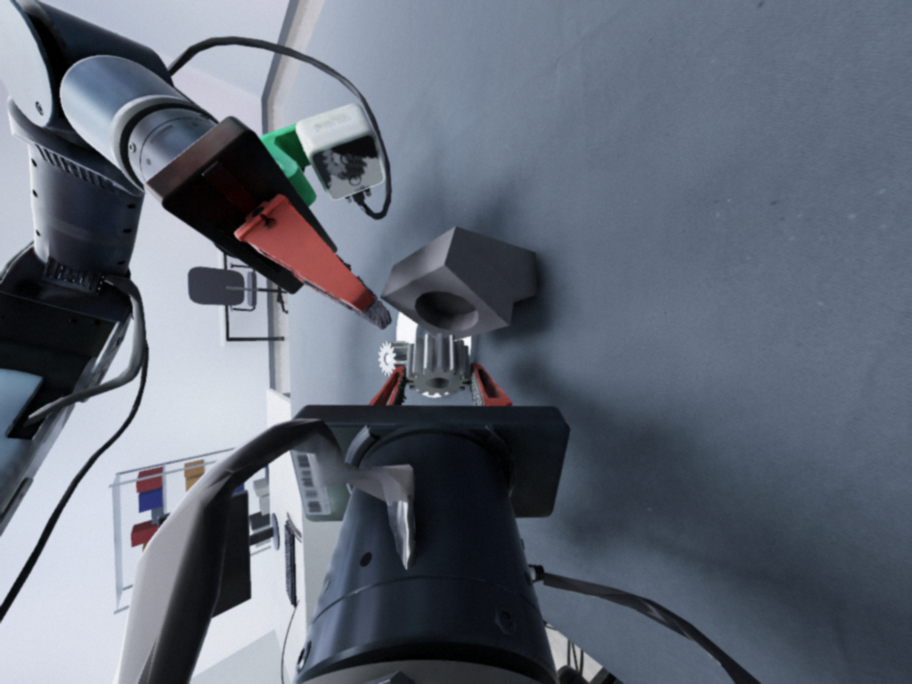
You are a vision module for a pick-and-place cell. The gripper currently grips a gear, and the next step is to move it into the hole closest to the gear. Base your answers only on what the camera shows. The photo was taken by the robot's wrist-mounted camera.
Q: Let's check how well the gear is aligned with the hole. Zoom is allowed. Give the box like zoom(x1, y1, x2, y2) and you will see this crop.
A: zoom(390, 260, 520, 390)
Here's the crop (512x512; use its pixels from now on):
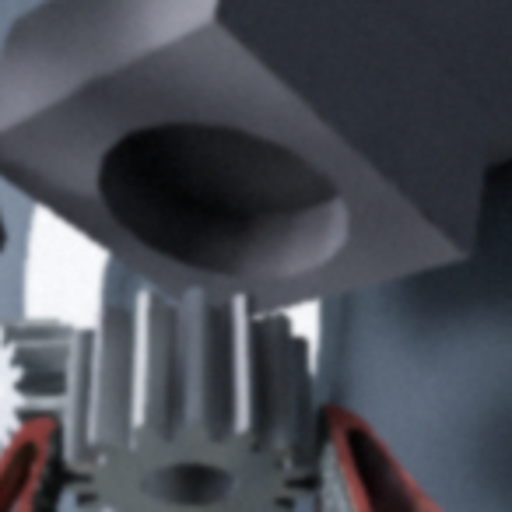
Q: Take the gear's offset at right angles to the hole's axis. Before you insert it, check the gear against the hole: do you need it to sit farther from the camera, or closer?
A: Closer
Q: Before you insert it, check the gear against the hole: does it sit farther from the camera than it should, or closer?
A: Farther
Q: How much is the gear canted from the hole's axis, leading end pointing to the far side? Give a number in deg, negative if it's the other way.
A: +6
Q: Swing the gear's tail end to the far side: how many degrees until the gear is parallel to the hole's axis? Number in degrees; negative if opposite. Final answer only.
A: +6
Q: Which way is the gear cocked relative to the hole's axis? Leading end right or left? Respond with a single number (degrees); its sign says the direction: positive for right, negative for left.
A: -12
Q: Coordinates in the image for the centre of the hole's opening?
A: (221, 207)
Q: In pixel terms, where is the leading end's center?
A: (190, 355)
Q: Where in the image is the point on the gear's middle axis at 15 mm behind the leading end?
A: (189, 430)
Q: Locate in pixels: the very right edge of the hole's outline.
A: (345, 240)
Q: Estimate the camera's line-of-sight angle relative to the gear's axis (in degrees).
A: 58
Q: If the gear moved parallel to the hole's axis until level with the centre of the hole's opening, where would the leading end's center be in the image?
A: (218, 248)
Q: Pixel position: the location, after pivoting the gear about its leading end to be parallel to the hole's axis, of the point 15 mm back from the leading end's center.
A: (170, 431)
